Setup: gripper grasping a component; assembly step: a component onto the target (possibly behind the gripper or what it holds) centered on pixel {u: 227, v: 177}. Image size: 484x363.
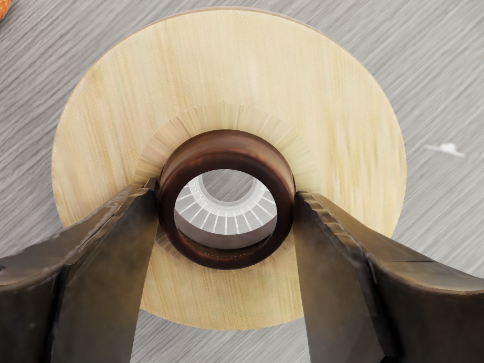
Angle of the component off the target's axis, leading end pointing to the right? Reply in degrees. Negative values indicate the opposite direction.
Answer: 1

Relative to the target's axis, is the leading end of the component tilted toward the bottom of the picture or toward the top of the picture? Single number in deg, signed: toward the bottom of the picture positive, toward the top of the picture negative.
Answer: -22

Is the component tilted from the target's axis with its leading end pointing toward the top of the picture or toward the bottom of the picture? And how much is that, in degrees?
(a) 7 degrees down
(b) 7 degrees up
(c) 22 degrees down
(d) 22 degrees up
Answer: d
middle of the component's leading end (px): (227, 179)
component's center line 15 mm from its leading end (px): (226, 198)
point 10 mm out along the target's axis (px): (227, 178)
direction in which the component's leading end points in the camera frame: [0.03, -0.39, 0.92]
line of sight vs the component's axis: 25 degrees

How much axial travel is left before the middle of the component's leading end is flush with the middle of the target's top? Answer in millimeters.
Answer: Hard to tell from nearly end-on: about 10 to 30 mm. A side view would settle it.
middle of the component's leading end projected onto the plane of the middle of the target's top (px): (228, 176)
